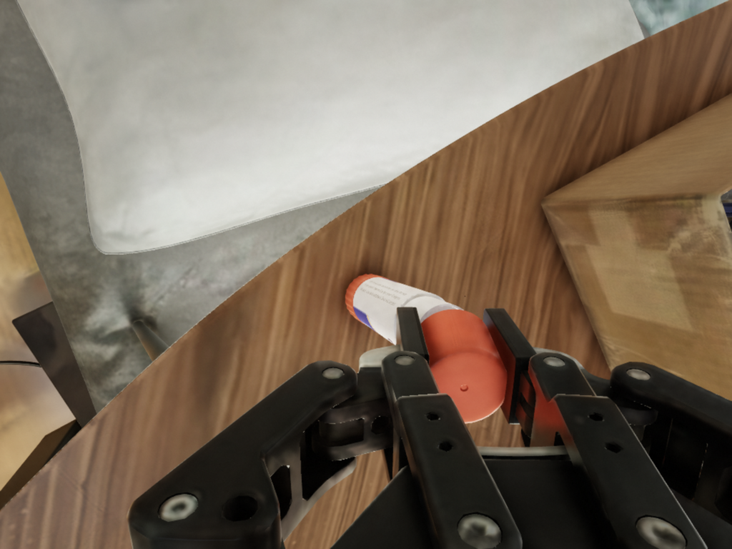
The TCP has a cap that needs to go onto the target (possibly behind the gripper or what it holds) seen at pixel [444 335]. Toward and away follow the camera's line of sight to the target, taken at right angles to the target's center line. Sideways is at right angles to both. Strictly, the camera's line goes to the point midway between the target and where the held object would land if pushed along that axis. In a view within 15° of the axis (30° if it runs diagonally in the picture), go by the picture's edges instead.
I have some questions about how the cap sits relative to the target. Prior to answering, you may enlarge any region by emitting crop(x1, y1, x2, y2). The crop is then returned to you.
crop(390, 250, 570, 430)
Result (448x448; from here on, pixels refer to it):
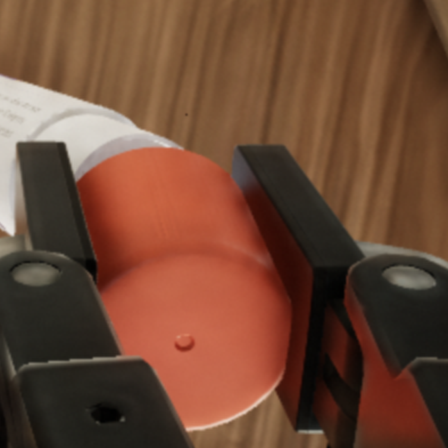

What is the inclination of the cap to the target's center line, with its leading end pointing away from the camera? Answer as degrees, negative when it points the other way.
8

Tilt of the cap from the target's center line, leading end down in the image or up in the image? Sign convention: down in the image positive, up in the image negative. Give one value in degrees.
-22

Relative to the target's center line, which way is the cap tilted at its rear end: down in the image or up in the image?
Down

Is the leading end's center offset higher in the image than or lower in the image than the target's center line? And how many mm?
1.6 mm lower

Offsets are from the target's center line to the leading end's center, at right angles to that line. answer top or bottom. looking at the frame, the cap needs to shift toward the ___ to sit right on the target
top

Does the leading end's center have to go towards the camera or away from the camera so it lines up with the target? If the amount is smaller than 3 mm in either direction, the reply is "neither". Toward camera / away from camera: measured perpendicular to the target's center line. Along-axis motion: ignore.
neither

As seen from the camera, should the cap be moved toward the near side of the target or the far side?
far

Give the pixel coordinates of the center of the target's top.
[136, 212]

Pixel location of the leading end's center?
[152, 233]

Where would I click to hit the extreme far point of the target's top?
[199, 244]

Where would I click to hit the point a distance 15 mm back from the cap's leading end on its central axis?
[169, 293]

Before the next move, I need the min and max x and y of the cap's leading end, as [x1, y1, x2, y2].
[54, 146, 250, 315]

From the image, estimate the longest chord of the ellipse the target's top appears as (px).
159

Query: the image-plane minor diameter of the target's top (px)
142

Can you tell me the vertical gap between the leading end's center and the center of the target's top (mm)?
8.2

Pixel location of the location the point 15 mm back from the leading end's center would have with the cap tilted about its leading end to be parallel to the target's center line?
[206, 261]

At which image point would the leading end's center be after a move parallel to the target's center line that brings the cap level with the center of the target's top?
[126, 220]

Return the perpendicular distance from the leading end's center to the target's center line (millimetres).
1.9
